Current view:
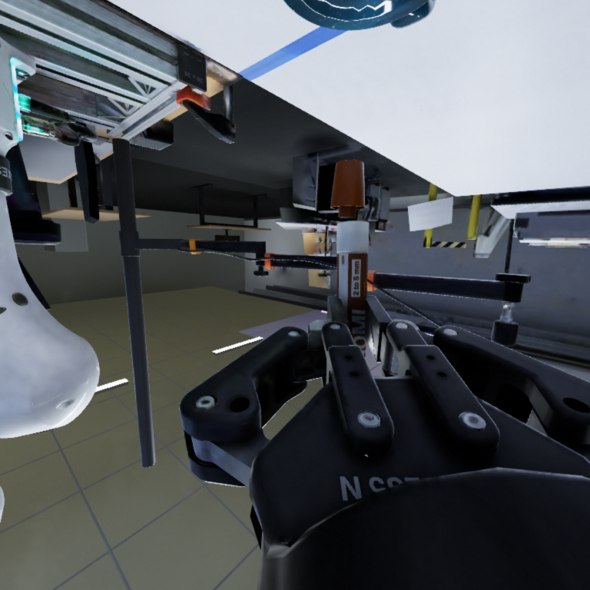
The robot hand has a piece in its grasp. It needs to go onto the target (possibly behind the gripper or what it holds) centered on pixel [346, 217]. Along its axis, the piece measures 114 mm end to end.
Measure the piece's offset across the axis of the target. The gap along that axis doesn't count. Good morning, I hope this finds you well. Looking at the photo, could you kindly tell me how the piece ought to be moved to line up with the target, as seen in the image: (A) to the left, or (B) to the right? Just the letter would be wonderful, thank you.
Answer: A
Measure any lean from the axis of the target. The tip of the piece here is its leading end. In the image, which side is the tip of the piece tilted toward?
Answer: Left
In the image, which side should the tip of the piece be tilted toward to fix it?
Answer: Right
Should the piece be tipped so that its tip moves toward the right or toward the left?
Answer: Its tip should move toward the right.
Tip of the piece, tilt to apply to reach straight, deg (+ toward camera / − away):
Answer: 4.7°
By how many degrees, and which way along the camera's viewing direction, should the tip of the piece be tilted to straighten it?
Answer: 4.7° toward the camera
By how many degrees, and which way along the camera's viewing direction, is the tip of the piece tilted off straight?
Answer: 4.7° away from the camera
